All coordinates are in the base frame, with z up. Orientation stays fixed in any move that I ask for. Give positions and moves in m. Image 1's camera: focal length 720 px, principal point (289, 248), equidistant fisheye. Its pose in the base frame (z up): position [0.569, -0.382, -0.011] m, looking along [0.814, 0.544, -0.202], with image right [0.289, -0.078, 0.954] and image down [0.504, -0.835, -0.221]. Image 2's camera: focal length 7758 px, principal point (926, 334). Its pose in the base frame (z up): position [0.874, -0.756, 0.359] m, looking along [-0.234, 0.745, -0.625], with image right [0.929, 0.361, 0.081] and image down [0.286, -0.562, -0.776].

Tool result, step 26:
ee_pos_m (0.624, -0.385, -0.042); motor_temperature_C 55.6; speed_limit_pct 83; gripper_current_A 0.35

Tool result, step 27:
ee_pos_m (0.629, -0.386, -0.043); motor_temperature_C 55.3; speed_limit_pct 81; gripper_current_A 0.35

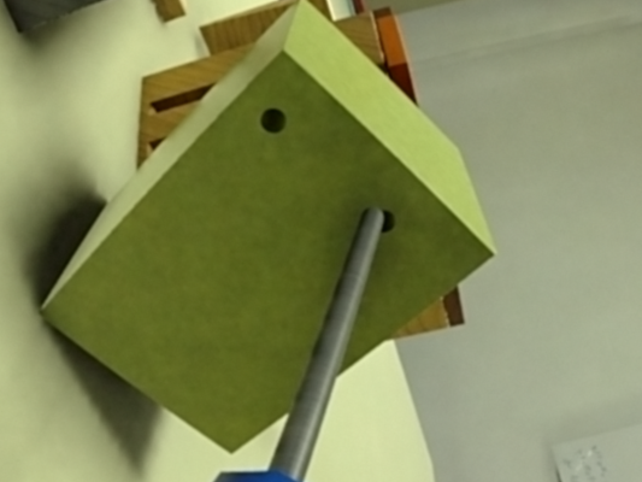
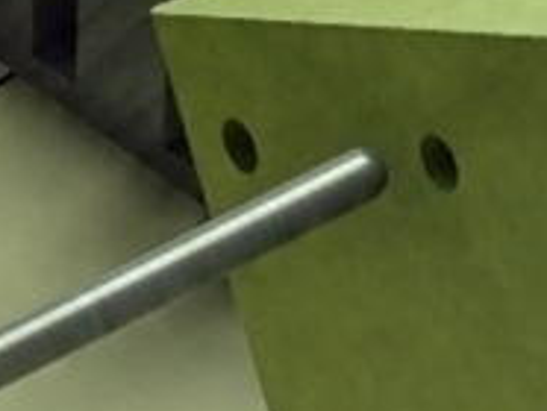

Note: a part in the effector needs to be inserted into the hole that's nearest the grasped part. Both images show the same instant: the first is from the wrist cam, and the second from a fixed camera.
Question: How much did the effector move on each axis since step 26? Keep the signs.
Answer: (0.005, -0.001, -0.001)
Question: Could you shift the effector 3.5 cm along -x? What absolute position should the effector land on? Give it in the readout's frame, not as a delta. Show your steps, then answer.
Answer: Now at (0.629, -0.386, -0.043)
Move by (-0.035, 0.000, 0.000)
x: 0.629 - 0.035 = 0.594
y: -0.386 + 0.000 = -0.386
z: -0.043 + 0.000 = -0.043
=> (0.594, -0.386, -0.043)
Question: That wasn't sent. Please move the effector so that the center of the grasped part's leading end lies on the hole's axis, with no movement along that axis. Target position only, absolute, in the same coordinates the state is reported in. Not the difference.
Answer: (0.632, -0.388, -0.042)
